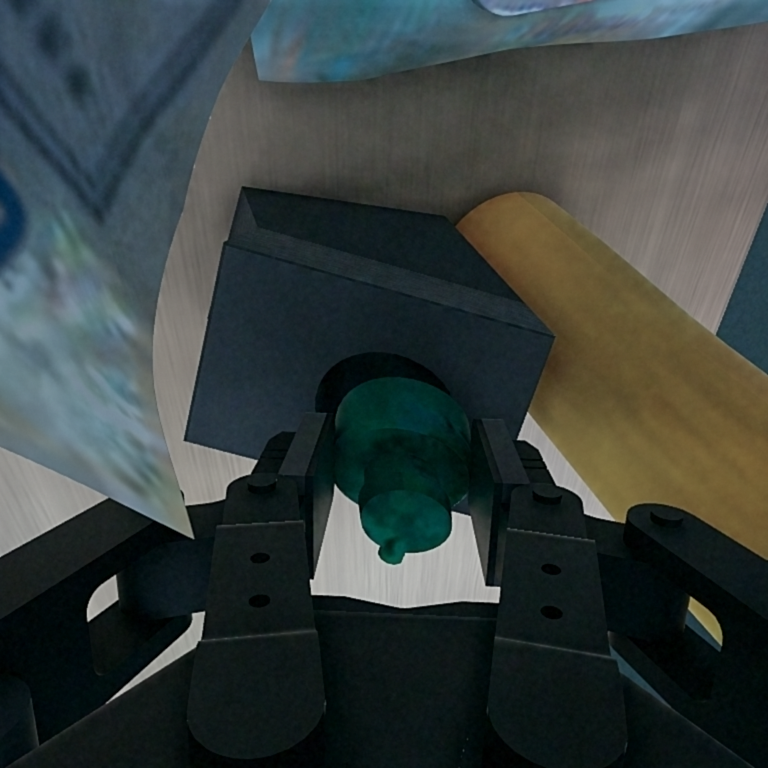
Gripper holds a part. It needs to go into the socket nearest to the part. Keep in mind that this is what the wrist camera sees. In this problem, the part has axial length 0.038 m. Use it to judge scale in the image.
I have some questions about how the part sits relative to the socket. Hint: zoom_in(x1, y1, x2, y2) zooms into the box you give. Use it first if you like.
zoom_in(250, 280, 550, 580)
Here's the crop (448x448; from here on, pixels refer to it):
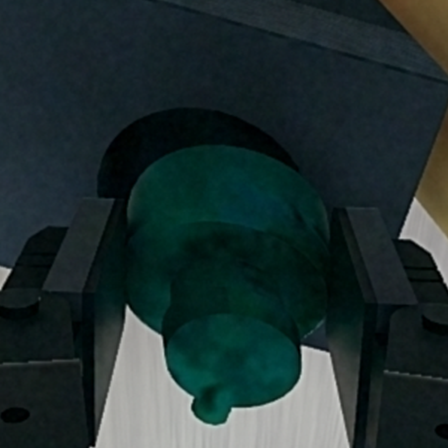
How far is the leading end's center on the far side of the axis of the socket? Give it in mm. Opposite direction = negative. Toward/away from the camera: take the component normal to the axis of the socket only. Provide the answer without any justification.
+2.0
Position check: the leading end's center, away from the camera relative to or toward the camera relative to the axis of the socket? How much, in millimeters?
Away, 2.0 mm
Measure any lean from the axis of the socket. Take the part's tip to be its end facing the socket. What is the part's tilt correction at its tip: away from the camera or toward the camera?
The tip needs 12.9° away from the camera.
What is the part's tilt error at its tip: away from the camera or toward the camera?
The tip is off by 12.9° toward the camera.
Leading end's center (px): (228, 218)
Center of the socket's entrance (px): (203, 195)
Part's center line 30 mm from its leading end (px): (231, 334)
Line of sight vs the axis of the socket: 20.5°
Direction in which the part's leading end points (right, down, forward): [0.01, -0.52, 0.86]
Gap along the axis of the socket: 5.8 mm
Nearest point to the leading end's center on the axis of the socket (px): (202, 207)
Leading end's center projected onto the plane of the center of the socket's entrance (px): (228, 206)
